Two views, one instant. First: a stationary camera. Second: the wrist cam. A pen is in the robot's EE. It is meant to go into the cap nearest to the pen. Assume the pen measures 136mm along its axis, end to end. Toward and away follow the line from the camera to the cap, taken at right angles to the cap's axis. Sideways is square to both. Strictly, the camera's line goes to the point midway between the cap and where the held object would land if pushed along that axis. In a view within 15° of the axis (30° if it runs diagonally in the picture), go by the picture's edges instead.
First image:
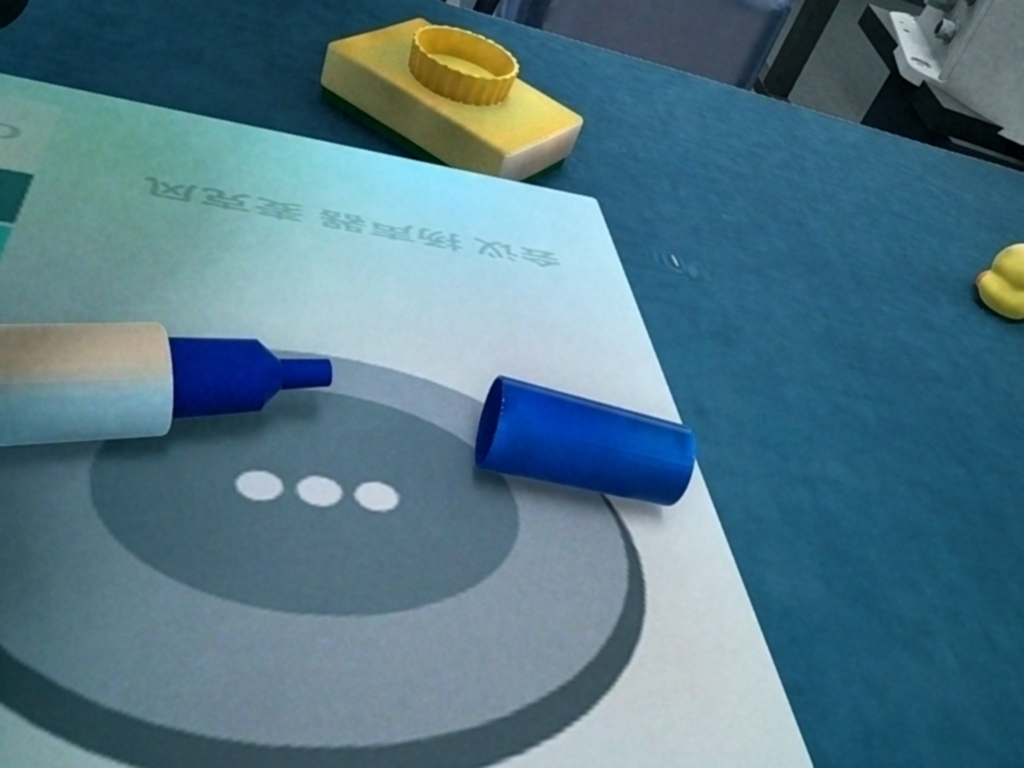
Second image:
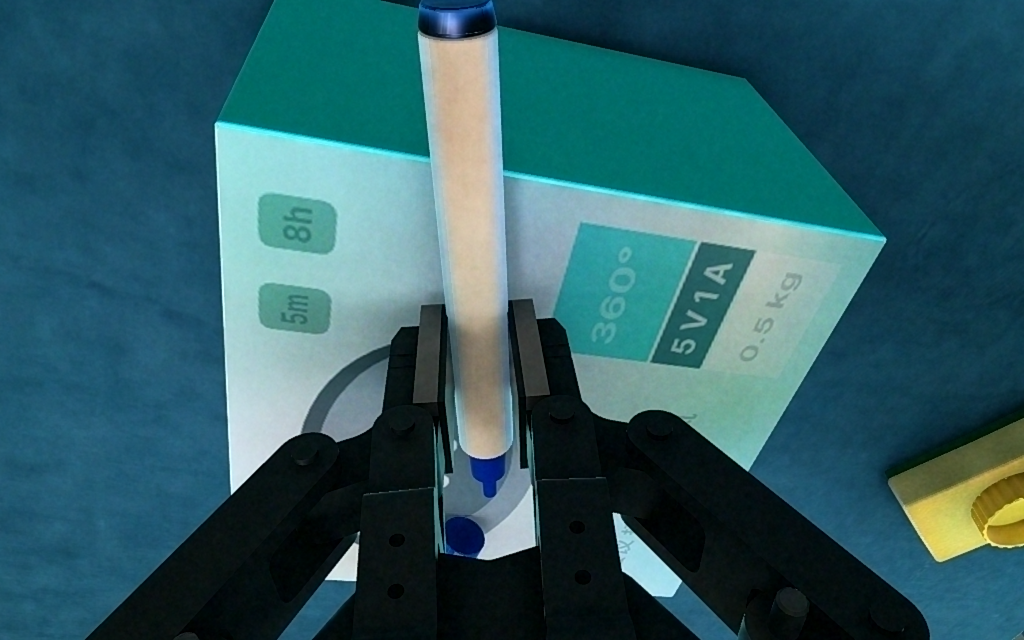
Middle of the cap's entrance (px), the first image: (488, 421)
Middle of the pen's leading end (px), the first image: (328, 372)
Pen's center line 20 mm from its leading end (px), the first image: (180, 378)
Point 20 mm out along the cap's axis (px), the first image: (354, 389)
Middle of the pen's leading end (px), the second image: (490, 492)
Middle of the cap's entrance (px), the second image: (463, 535)
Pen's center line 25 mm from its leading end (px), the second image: (485, 432)
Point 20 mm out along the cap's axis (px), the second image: (484, 495)
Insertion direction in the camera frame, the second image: [-0.35, 0.75, 0.55]
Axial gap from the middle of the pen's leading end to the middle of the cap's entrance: 24 mm
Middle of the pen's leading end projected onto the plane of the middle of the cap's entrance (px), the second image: (464, 540)
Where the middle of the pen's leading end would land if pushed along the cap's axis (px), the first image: (492, 411)
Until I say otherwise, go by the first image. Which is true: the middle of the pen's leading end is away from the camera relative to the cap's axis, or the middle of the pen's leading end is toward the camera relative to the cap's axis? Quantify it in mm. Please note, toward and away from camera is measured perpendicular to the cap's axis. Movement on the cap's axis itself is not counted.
1 mm toward
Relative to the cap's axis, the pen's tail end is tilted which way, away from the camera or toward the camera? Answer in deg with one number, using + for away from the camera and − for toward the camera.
-16
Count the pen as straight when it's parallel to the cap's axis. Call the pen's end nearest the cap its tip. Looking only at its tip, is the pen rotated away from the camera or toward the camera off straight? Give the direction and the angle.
Away from the camera, 16°
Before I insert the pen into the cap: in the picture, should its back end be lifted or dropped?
Lifted
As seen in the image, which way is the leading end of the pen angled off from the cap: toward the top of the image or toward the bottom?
top
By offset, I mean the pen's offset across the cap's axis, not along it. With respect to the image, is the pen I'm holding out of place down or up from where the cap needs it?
up
